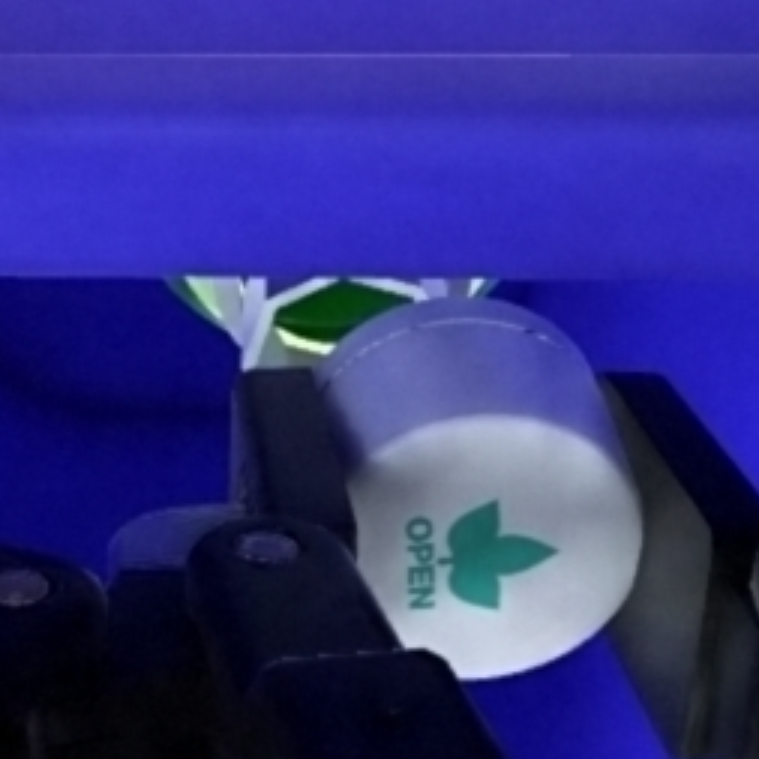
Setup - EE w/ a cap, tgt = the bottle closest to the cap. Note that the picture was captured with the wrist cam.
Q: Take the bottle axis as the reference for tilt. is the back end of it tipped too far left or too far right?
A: right

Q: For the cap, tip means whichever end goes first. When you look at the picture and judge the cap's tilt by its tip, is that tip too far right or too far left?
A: The tip is too far left.

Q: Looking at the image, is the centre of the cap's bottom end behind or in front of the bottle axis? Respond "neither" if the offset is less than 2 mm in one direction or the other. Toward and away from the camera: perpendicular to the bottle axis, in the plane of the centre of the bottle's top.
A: In front

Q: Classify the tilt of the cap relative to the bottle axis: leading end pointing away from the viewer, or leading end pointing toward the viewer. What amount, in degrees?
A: 0°

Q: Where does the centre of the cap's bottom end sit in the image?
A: (445, 426)

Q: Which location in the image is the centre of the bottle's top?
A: (348, 359)

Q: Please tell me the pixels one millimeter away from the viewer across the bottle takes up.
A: 7.3

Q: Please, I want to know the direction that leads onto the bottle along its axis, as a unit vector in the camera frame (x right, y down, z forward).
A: [0.07, -0.57, 0.82]

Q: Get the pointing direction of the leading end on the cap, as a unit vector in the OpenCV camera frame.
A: [0.02, -0.56, 0.83]

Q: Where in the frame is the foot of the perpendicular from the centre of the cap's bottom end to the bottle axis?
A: (359, 512)

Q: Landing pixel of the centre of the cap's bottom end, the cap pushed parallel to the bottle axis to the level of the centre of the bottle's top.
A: (423, 279)
